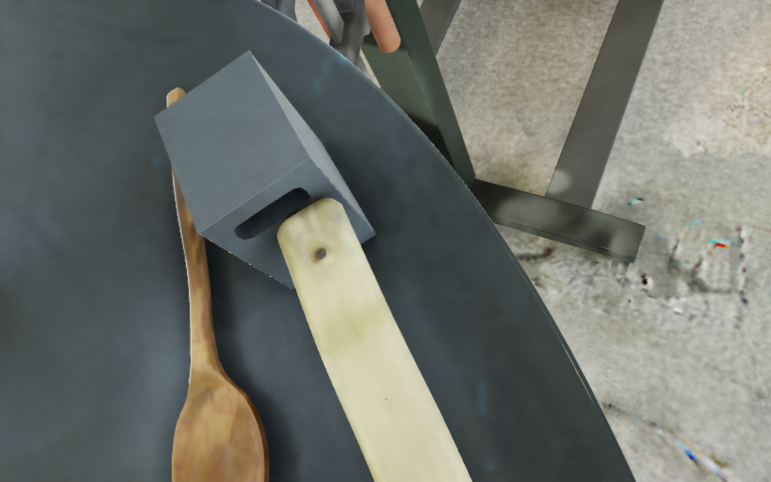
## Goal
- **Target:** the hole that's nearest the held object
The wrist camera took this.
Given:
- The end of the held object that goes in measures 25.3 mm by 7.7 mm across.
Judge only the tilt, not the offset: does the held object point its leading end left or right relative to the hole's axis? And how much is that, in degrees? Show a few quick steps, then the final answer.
Leading end at x=305, y=211
50 mm back along its center line: x=361, y=339
If it were straight, that would be at x=370, y=334
The difference has a component of 9.7 px left
At about 3.4 px/mm, that's 9.7 / 3.4 = 2.9 mm
Its rear end leans asin(2.9 / 50) = 3° that way, so its leading end points right
Answer: 3° right
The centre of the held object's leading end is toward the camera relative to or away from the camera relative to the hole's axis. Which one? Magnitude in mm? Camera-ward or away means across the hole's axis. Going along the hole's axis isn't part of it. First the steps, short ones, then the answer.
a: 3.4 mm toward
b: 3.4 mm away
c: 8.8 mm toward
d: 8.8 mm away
Leading end at x=305, y=211, hole at x=272, y=214
Gap along the axis ≈ 2.5 mm
Pushed straight in, it lands at x=303, y=206
Its miss has a component of 6.1 px away from the camera
Scale that way ≈ 1.77 px/mm
Offset = 6.1 / 1.77 = 3.4 mm
Answer: b
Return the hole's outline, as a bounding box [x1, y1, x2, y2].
[233, 188, 309, 239]
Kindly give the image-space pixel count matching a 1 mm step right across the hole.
3.0
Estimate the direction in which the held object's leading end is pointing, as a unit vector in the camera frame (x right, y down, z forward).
[-0.40, -0.78, 0.47]
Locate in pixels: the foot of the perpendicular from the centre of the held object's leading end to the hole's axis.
x=274, y=219
